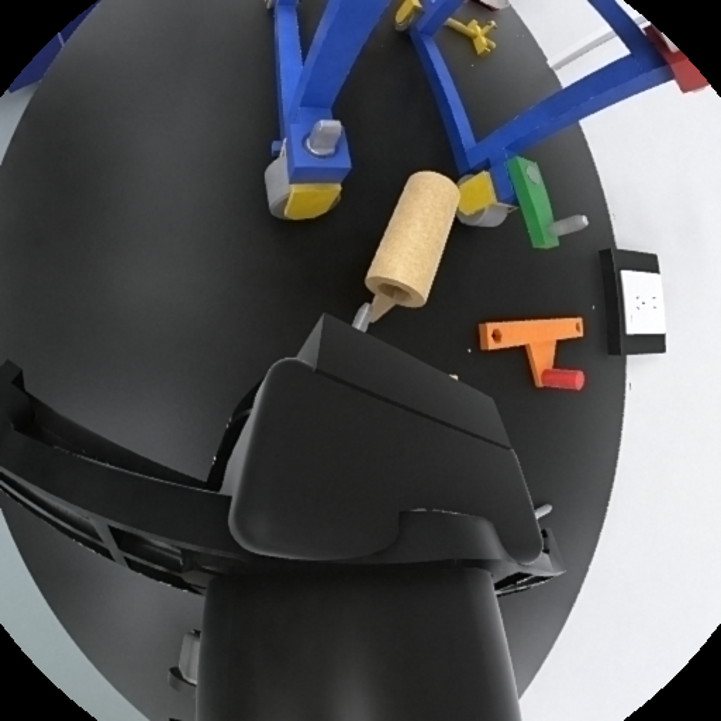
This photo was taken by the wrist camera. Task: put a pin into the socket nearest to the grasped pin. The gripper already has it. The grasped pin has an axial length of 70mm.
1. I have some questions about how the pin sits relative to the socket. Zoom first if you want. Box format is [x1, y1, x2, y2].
[280, 230, 430, 380]
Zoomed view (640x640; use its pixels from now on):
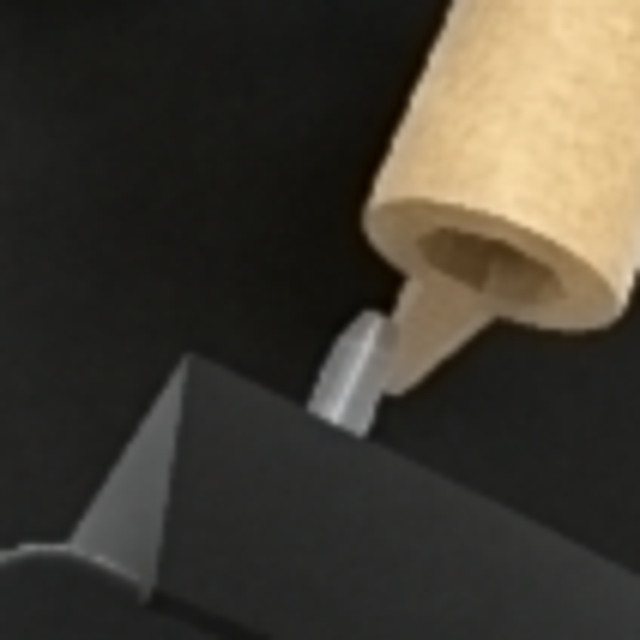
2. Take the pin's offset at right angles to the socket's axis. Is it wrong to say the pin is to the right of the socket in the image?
Yes
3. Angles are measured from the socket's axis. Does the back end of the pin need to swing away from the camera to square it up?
No
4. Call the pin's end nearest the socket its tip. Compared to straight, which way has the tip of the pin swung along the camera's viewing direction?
Toward the camera
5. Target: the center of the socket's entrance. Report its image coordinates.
[490, 268]
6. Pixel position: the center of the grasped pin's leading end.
[382, 318]
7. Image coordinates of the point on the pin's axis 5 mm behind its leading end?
[361, 363]
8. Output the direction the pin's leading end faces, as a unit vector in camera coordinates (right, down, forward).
[0.41, -0.91, 0.04]
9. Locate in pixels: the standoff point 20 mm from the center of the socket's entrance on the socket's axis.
[420, 449]
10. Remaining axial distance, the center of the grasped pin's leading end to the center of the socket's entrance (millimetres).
9.0 mm
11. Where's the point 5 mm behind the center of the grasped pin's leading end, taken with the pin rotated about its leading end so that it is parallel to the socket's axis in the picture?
[364, 363]
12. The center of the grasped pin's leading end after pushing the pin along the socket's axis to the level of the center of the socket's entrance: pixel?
[414, 238]
